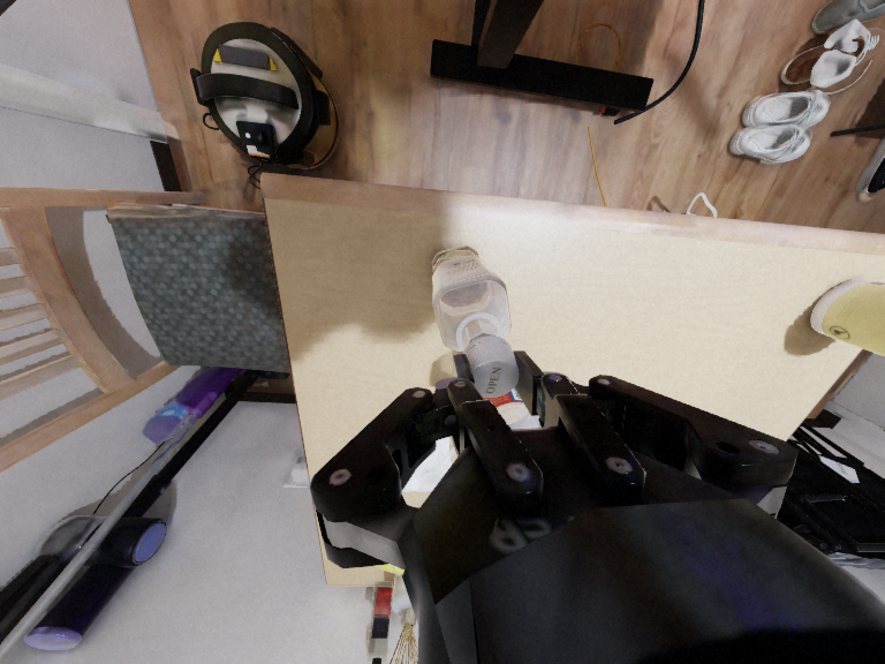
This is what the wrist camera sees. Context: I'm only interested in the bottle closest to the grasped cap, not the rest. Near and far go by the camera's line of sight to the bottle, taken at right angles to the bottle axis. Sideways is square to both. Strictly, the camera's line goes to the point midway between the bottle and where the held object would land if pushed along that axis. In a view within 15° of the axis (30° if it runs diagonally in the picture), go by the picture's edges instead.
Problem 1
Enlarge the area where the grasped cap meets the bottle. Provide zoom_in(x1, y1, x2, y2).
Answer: zoom_in(430, 290, 550, 410)
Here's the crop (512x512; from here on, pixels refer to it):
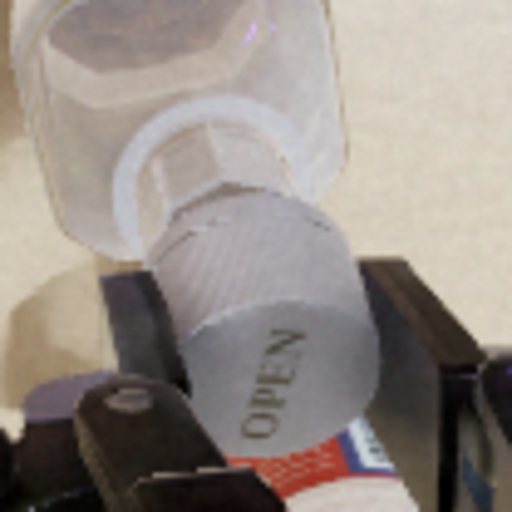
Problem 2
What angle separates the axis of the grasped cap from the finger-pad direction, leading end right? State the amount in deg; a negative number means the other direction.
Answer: 0
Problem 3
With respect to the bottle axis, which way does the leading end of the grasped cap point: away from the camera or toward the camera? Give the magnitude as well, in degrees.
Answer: toward, 10°
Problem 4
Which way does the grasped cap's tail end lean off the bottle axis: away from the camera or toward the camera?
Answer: away
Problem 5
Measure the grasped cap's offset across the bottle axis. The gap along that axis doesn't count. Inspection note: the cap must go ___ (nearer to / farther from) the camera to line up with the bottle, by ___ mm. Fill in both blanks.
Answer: Nearer to, 2.7 mm
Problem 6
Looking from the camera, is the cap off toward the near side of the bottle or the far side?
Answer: Far side
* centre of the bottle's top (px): [234, 250]
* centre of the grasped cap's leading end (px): [244, 279]
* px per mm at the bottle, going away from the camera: 5.9
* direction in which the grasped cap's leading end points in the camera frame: [-0.05, -0.59, 0.81]
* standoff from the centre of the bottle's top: 4.0 mm
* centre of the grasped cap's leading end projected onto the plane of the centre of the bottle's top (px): [239, 265]
